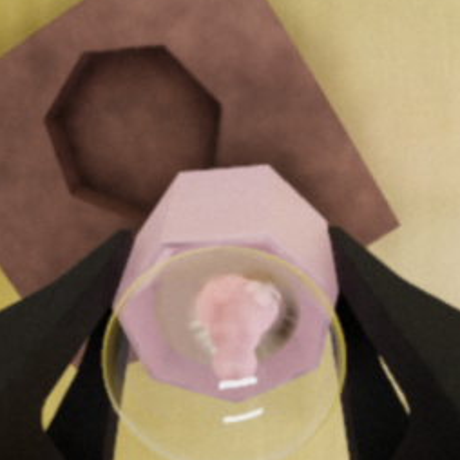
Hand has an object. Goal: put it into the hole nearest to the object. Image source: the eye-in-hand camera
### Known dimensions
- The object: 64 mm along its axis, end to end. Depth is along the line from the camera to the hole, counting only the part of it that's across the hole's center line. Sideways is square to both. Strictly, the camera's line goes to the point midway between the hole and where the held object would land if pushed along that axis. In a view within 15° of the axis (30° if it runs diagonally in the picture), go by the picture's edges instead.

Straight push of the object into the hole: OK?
No. Tilt the object's tail end 2.5° left and 3.5° towards the camera, pivoting on its leading end. Move the object 38 mm left and 12 mm towards the camera. Then guide it straight in.
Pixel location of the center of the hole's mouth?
[131, 134]
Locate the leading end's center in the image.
[232, 248]
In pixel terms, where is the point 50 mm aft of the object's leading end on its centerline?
[227, 379]
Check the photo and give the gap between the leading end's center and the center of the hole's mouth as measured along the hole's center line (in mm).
16 mm
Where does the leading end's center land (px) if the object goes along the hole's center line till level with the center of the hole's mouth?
[234, 227]
